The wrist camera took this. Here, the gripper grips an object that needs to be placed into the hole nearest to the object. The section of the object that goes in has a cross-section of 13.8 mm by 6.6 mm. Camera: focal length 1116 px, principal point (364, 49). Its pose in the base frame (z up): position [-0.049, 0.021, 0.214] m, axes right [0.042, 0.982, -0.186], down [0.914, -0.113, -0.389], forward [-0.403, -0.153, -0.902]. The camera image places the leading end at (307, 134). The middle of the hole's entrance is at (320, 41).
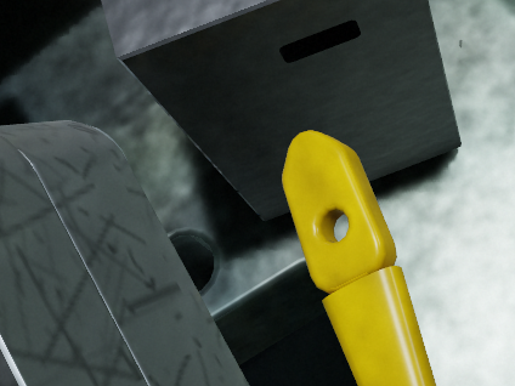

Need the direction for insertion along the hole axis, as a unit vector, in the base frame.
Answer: [-0.96, -0.29, 0.00]
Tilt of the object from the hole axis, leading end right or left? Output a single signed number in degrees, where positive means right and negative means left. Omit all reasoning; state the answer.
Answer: -1
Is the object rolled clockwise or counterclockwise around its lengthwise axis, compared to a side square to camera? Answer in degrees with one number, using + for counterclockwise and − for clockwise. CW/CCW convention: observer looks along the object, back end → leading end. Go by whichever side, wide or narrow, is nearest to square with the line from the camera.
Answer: 24
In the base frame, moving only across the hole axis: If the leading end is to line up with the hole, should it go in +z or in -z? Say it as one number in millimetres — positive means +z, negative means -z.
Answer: -2.4
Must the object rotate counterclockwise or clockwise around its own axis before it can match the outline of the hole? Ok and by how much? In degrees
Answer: Clockwise, 19°
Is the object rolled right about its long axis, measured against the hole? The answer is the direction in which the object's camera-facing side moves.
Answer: No
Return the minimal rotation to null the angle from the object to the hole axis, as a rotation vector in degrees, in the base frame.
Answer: [0, 0, -1]
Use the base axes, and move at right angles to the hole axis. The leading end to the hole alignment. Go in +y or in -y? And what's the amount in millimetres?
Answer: +y, 6.9 mm
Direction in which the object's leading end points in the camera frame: [-0.34, -0.84, 0.42]
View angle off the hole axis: 63°
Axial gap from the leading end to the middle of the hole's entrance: 16.6 mm
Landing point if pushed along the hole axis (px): (279, 51)
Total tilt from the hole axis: 1°
